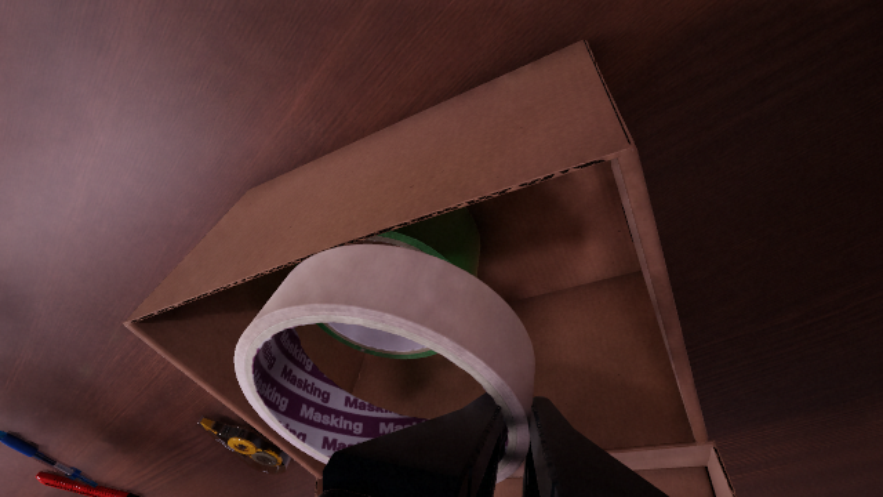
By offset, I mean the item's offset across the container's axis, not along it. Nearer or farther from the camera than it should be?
nearer
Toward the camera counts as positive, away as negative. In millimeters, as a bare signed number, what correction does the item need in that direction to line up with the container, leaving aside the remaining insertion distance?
-23.1
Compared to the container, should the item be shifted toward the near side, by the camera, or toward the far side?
Toward the far side, 23.1 mm.
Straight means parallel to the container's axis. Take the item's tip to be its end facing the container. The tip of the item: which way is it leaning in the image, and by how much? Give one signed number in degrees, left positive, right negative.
-5°
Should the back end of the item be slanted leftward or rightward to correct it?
It should be slanted rightward.
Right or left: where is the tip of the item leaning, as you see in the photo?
right
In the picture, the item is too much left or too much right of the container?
Too much left
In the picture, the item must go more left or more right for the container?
More right
